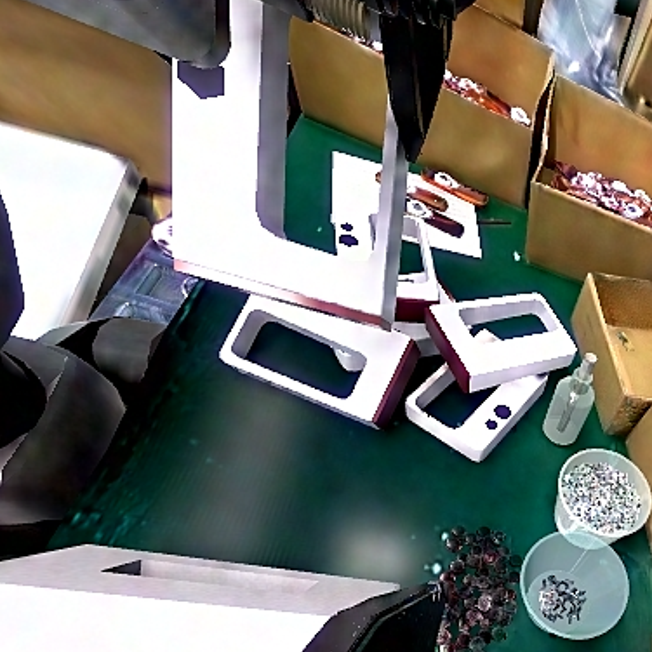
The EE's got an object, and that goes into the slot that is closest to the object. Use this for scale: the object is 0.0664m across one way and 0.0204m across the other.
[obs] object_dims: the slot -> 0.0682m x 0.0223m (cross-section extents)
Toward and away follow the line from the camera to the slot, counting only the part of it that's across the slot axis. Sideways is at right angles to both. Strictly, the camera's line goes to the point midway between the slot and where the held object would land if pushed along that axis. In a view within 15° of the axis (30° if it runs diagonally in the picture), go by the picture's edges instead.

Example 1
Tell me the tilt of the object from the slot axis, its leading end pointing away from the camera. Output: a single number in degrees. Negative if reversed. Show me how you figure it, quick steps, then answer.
Leading end at (295, 304)
50 mm back along its center line: (300, 156)
If it were straight, that would be at (313, 170)
The difference has a component of 8.4 px closer to the camera
At about 1.22 px/mm, that's 8.4 / 1.22 = 6.9 mm
Its back end leans asin(6.9 / 50) = 8° that way, so its leading end points farther from the camera
Answer: +8
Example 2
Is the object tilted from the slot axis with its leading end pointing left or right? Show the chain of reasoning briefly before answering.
Leading end at (295, 304)
50 mm back along its center line: (300, 156)
If it were straight, that would be at (313, 170)
The difference has a component of 16.1 px left
At about 3.74 px/mm, that's 16.1 / 3.74 = 4.3 mm
Its back end leans asin(4.3 / 50) = 5° that way, so its leading end points right
Answer: right
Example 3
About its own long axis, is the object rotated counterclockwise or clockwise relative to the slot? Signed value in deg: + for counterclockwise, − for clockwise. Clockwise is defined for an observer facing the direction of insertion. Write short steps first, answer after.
Across its leading end, its midline runs from (192, 276) to (386, 329)
Matched to the slot, that would run from (192, 276) to (385, 329)
So it's rolled about 0°
Answer: 0
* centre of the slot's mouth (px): (221, 576)
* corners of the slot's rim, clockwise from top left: (98, 571), (141, 559), (319, 581), (300, 594)
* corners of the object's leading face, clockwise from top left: (174, 269), (380, 326), (391, 332), (208, 282)
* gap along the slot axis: 118.6 mm
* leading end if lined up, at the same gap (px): (256, 301)
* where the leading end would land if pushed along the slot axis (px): (255, 592)
